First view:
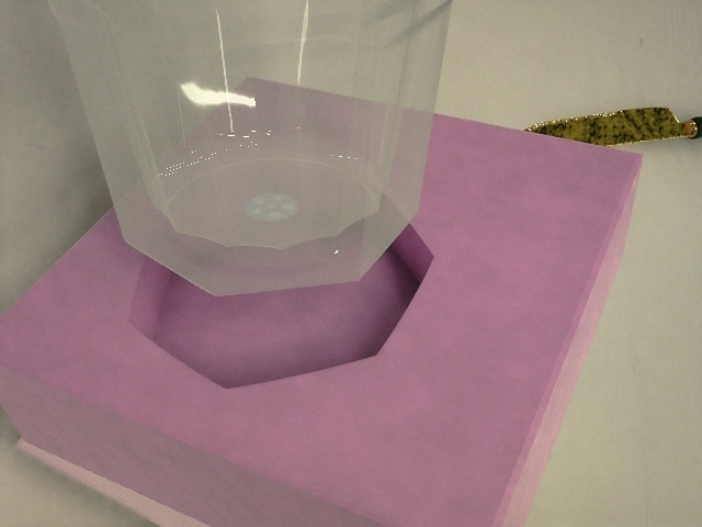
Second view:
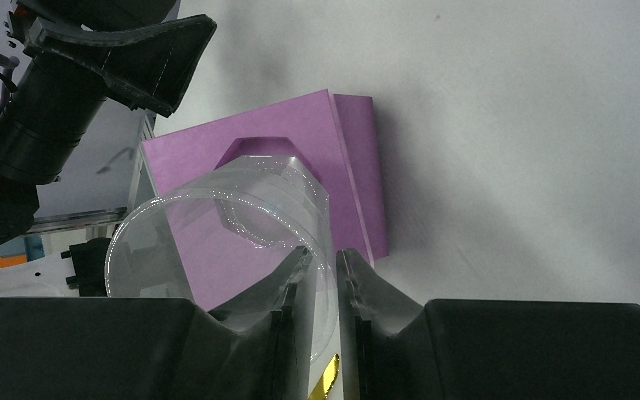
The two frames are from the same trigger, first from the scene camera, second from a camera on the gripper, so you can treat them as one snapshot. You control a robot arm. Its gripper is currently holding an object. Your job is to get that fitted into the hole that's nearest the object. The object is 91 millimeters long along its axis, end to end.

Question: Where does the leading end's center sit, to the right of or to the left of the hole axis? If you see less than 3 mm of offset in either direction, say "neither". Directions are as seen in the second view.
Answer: right

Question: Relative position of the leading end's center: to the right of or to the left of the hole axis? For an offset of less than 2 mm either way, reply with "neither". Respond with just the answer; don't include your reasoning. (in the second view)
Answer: right

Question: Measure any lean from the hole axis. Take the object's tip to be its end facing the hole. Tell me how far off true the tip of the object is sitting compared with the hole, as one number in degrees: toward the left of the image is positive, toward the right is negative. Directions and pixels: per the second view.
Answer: 2°

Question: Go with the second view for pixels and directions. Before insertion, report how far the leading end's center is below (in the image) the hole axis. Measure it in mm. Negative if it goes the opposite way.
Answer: 7

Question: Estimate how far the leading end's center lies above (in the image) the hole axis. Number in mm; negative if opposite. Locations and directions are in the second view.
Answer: -7

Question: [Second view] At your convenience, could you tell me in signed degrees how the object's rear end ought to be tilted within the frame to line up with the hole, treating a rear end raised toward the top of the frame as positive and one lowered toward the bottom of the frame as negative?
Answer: +10°

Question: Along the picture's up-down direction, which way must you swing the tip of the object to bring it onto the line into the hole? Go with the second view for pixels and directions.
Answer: Downward
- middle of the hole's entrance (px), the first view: x=278, y=265
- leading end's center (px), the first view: x=271, y=212
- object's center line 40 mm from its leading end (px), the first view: x=261, y=43
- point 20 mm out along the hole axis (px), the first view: x=264, y=197
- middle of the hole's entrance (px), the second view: x=264, y=191
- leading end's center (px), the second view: x=273, y=205
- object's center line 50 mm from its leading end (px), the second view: x=249, y=246
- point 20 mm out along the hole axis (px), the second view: x=254, y=198
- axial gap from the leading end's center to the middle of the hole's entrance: 8 mm
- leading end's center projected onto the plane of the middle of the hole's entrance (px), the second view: x=276, y=202
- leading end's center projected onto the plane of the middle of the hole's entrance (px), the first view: x=277, y=237
